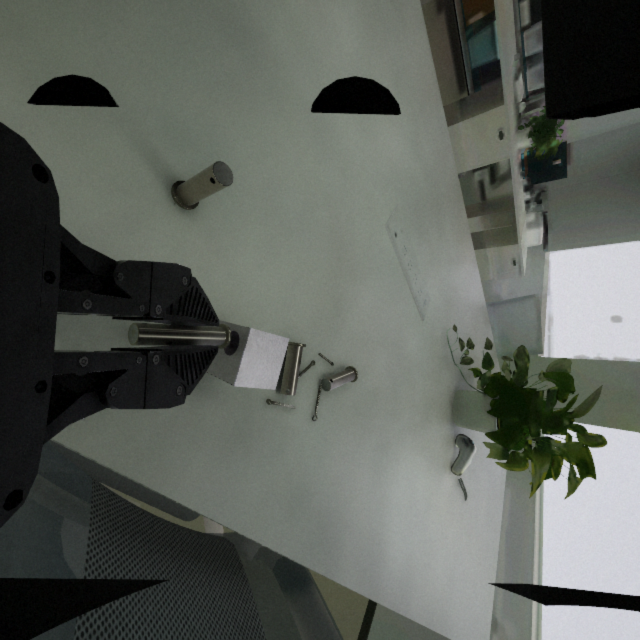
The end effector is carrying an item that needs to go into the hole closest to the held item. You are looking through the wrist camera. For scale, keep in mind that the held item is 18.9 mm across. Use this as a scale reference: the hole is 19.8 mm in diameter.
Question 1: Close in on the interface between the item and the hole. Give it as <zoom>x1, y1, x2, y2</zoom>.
<zoom>120, 260, 260, 400</zoom>
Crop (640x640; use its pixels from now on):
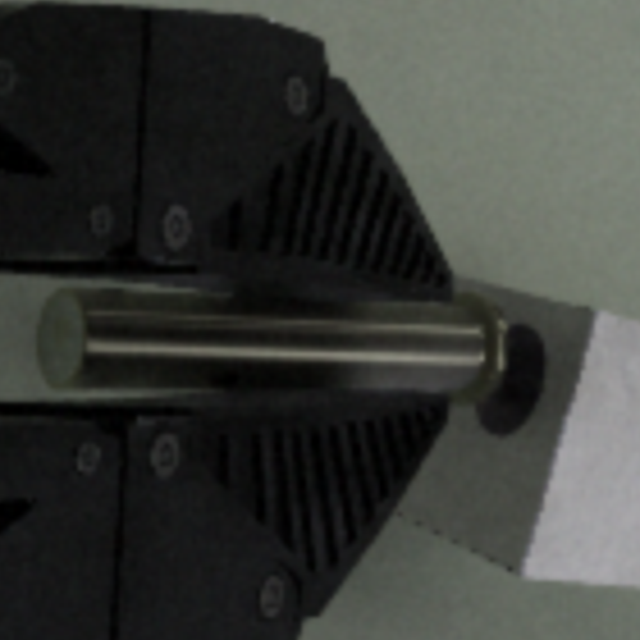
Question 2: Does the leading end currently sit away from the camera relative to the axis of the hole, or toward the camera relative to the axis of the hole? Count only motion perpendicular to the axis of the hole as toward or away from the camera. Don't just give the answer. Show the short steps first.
Leading end at (473, 348), hole at (509, 379)
Gap along the axis ≈ 10.4 mm
Pushed straight in, it lands at (526, 360)
Its miss has a component of 11.5 px toward the camera
Scale that way ≈ 3.4 px/mm
Offset = 11.5 / 3.4 = 3.4 mm
Answer: Toward
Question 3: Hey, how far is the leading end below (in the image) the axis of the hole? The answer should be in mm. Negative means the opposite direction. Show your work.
Leading end at (473, 348), hole at (509, 379)
Gap along the axis ≈ 10.4 mm
Pushed straight in, it lands at (526, 360)
Its miss has a component of 22.2 px up in the image
Scale that way ≈ 5.87 px/mm
Offset = 22.2 / 5.87 = 3.8 mm
Answer: -3.8
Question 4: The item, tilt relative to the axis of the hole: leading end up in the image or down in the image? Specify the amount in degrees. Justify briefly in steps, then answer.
Leading end at (473, 348)
50 mm back along its center line: (166, 341)
If it were straight, that would be at (162, 277)
The difference has a component of 61.5 px down in the image
At about 7.42 px/mm, that's 61.5 / 7.42 = 8.3 mm
Its tail end leans asin(8.3 / 50) = 10° that way, so its leading end points up in the image
Answer: Up, 10°
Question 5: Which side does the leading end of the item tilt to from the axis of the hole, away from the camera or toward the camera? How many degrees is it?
Away, 6°
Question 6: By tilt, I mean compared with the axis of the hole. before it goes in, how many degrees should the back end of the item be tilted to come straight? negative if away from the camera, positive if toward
-6°
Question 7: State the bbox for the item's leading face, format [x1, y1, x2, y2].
[437, 291, 511, 405]
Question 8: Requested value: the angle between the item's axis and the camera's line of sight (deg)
52°
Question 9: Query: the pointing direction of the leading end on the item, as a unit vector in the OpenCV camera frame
[0.56, 0.06, 0.82]
